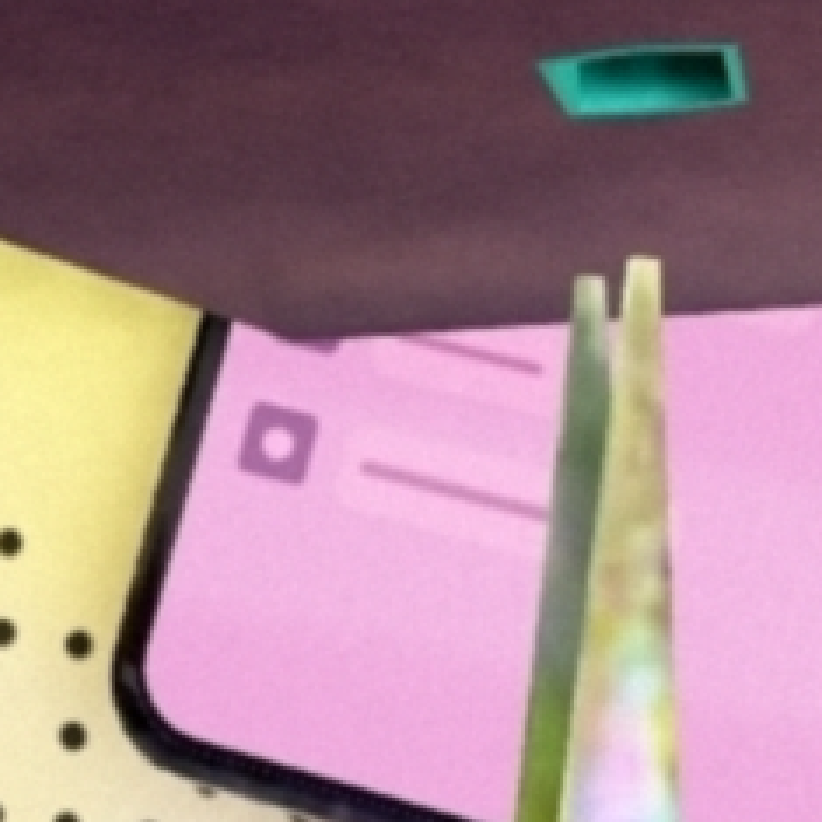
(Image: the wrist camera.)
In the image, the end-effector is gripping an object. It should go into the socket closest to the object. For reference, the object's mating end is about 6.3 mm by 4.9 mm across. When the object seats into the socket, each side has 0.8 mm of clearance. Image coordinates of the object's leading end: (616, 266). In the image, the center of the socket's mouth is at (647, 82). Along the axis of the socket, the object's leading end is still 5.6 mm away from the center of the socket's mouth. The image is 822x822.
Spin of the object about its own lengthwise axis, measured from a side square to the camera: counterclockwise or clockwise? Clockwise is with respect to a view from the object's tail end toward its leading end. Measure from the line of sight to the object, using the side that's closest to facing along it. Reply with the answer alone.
Clockwise

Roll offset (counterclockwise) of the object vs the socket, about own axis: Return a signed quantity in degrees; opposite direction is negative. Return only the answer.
-35

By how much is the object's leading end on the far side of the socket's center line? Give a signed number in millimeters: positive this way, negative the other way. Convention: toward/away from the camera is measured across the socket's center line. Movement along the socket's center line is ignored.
+10.0

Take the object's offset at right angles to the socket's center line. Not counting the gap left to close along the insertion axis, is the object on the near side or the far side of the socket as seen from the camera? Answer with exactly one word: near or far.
far

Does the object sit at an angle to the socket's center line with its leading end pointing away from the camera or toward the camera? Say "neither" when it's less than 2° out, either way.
neither

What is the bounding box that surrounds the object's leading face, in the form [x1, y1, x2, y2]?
[572, 253, 663, 277]

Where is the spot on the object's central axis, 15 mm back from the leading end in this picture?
(604, 592)

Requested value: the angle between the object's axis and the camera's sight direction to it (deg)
80

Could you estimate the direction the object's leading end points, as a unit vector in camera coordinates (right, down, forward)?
[0.04, -1.00, 0.07]

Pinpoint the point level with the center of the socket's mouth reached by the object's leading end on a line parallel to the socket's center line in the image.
(610, 146)
